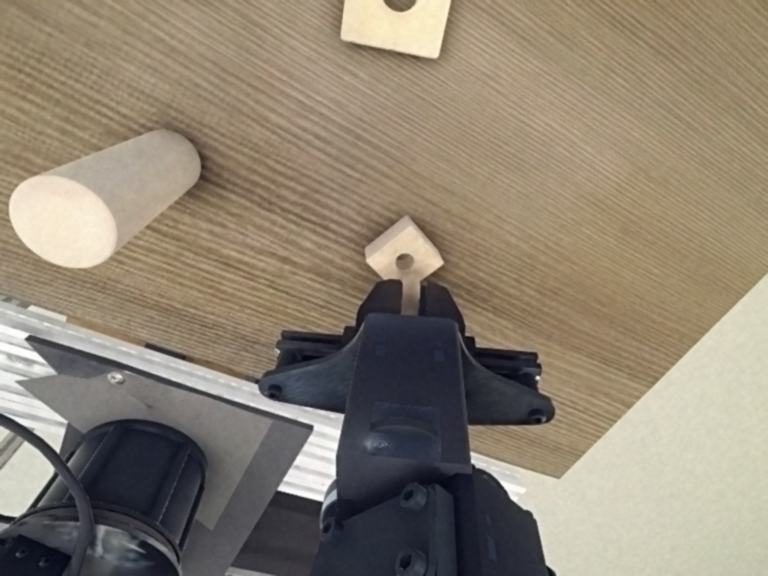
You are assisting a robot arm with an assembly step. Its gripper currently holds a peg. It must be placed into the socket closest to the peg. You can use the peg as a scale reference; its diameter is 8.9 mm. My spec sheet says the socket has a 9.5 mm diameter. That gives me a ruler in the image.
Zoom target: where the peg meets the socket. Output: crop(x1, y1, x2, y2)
crop(350, 220, 450, 320)
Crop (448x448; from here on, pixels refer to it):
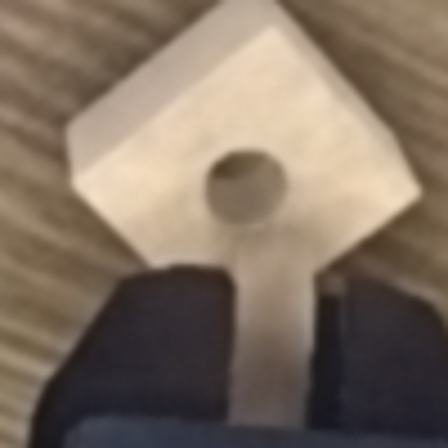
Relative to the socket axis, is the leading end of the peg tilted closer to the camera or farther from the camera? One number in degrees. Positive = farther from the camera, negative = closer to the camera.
0
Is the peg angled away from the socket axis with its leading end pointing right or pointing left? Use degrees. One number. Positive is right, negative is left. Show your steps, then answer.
Leading end at (276, 254)
30 mm back along its center line: (267, 398)
If it were straight, that would be at (318, 383)
The difference has a component of 52.9 px left
At about 9.57 px/mm, that's 52.9 / 9.57 = 5.5 mm
Its back end leans asin(5.5 / 30) = 11° that way, so its leading end points right
So: 11
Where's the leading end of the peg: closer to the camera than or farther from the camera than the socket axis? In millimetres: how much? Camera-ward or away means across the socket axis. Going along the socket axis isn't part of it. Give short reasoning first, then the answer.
Leading end at (276, 254), socket at (246, 190)
Gap along the axis ≈ 1.7 mm
Pushed straight in, it lands at (274, 247)
Its miss has a component of 63.4 px farther from the camera
Scale that way ≈ 7.55 px/mm
Offset = 63.4 / 7.55 = 8.4 mm
So: 8.4 mm farther
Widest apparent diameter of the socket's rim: 83 px
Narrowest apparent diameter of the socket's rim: 74 px
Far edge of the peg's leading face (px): (286, 285)
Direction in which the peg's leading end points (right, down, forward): [0.09, -0.52, 0.85]
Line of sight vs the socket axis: 26°
